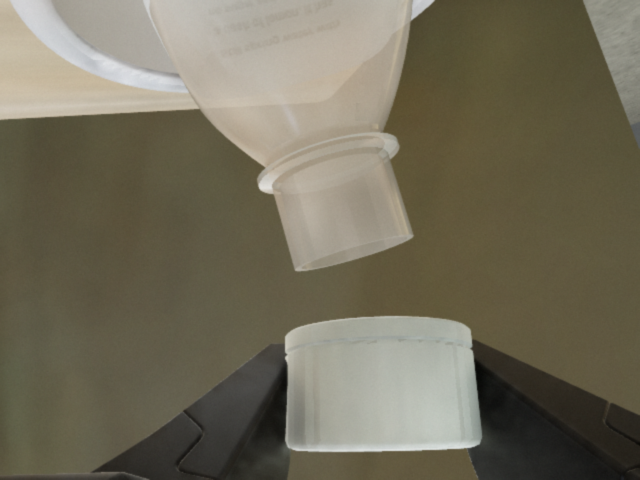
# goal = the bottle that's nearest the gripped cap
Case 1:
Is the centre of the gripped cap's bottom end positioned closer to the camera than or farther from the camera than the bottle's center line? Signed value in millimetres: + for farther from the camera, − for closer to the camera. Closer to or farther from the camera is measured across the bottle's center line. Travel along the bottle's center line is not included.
-11.1
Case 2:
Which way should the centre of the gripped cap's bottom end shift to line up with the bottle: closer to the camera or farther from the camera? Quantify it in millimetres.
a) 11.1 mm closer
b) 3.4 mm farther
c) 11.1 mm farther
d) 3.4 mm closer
c
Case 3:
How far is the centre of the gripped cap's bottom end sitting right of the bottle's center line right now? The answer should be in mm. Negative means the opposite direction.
-0.2
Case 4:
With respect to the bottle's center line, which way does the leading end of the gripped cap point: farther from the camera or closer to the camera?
Farther
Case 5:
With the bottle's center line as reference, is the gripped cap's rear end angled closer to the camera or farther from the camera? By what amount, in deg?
12° closer
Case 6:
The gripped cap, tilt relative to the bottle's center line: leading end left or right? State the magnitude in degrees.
13° right
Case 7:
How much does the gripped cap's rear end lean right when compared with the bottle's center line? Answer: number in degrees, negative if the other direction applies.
-13
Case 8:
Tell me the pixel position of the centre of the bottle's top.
(354, 253)
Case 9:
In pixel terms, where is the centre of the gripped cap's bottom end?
(376, 333)
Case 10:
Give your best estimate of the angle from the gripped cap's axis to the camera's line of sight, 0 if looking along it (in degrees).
81
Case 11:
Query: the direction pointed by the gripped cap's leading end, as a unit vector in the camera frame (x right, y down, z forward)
[-0.02, -0.94, 0.33]
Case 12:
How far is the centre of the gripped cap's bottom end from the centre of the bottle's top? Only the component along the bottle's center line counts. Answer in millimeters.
16.0 mm
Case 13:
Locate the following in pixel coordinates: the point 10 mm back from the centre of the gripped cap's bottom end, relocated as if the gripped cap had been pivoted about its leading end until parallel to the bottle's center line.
(392, 389)
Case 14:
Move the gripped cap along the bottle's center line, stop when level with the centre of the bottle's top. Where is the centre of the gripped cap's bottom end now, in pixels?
(351, 247)
